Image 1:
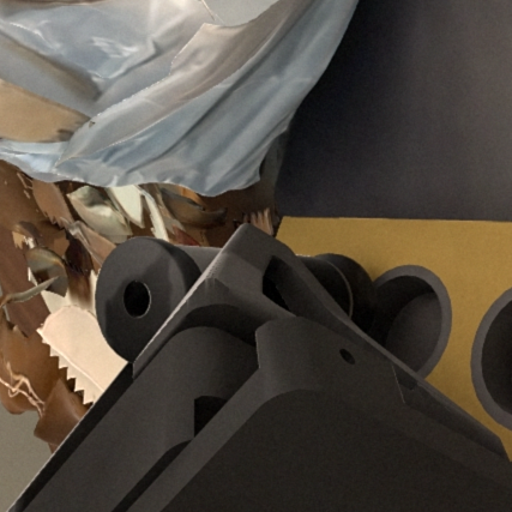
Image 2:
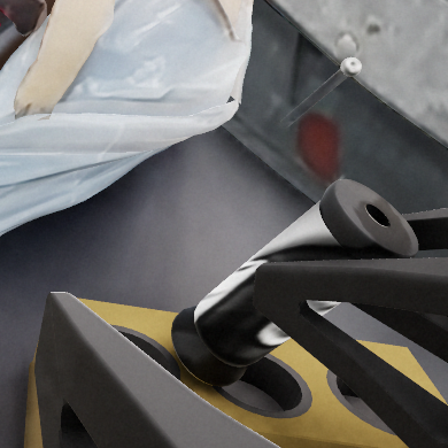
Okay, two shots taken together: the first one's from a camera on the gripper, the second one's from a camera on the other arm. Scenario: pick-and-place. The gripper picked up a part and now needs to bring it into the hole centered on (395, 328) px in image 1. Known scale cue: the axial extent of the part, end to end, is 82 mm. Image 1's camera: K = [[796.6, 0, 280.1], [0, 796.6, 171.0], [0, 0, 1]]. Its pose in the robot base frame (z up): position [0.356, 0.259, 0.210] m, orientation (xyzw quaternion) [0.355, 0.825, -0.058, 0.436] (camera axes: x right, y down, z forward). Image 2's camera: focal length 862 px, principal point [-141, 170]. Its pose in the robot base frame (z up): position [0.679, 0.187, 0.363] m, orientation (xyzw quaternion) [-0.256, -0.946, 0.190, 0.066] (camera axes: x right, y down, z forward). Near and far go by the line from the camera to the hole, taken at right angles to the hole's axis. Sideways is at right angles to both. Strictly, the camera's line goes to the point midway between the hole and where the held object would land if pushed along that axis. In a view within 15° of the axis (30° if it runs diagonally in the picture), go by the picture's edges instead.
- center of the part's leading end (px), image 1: [337, 303]
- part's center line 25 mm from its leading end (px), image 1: [288, 302]
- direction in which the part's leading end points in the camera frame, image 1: [0.58, 0.14, 0.80]
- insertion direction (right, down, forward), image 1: [0.71, 0.44, 0.55]
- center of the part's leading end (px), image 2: [202, 350]
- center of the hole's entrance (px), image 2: [254, 378]
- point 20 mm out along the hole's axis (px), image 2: [273, 334]
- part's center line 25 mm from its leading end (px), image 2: [249, 315]
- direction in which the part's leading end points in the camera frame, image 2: [-0.34, 0.62, 0.71]
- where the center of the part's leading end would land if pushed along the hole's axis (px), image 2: [197, 364]
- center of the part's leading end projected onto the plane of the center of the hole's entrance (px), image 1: [351, 310]
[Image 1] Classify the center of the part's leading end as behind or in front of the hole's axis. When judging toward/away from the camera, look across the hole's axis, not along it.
behind
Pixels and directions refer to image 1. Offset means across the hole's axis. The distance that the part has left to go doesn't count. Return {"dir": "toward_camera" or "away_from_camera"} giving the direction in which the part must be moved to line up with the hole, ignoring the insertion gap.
{"dir": "toward_camera"}
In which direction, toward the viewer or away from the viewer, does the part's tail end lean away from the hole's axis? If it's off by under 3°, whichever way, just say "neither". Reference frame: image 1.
toward
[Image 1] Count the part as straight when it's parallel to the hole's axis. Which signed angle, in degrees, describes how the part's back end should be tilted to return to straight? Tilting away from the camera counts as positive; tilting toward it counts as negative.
+19.6°
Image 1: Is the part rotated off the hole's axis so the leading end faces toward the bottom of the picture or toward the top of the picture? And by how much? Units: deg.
13.4° up
